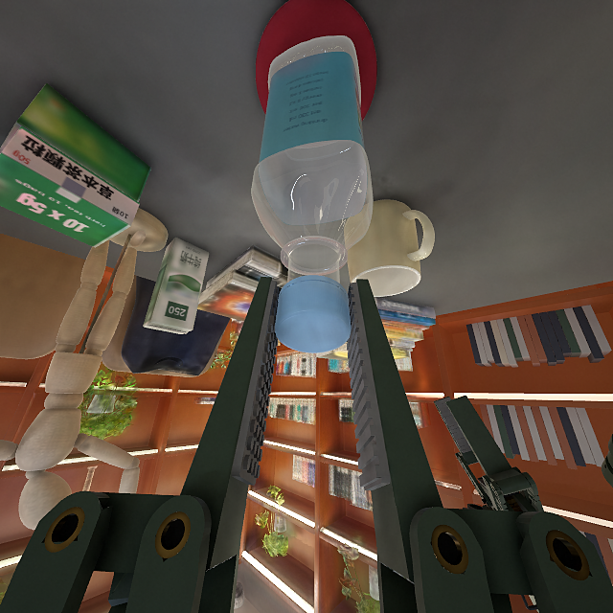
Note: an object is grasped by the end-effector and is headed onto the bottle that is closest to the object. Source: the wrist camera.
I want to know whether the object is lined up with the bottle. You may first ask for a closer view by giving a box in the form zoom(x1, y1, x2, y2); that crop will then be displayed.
zoom(260, 190, 420, 350)
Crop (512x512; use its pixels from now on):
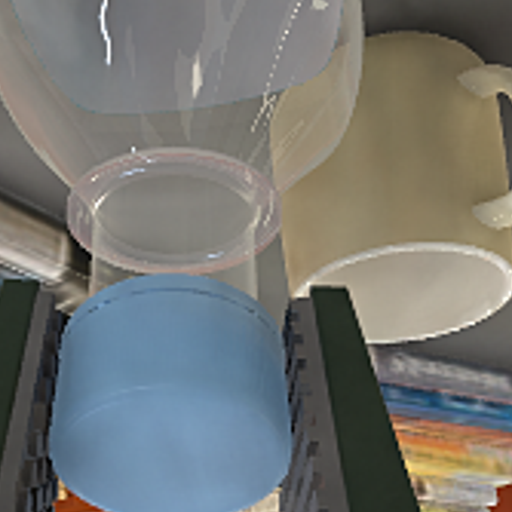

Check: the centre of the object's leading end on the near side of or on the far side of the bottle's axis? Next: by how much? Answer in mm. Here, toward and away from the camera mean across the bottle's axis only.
2 mm to the near side

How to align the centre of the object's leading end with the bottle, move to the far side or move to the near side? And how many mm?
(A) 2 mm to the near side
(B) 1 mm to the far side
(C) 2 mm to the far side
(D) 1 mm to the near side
C

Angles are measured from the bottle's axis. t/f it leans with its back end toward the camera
true

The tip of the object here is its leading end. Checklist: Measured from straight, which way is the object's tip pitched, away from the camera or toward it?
The tip is pitched 19° away from the camera.

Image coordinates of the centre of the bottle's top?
(173, 224)

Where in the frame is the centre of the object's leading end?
(171, 355)

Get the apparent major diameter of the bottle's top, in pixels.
216

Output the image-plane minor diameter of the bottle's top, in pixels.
122

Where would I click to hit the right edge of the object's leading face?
(283, 357)

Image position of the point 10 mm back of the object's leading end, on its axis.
(170, 410)

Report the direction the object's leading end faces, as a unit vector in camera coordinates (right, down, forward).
[0.03, -0.76, 0.65]

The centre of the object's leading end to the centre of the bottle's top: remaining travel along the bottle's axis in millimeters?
23 mm

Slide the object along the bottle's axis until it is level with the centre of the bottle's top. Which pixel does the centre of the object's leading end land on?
(173, 216)

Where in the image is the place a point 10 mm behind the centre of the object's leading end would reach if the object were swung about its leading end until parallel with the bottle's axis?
(170, 422)
